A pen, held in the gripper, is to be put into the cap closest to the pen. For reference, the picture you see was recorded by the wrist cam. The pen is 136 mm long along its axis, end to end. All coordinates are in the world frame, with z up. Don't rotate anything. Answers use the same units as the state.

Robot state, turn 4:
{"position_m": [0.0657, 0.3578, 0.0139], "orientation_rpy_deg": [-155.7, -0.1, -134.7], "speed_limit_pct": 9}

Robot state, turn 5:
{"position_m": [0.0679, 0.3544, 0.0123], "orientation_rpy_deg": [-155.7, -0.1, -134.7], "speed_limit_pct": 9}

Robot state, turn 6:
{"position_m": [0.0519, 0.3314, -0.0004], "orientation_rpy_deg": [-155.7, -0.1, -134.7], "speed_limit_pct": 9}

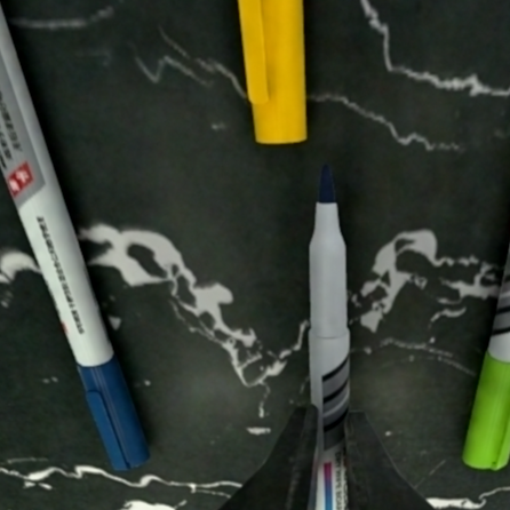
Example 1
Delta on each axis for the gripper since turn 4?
[-0.0138, -0.0264, -0.0143]
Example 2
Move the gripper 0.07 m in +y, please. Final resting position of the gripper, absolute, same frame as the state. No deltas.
[0.0519, 0.4014, -0.0004]
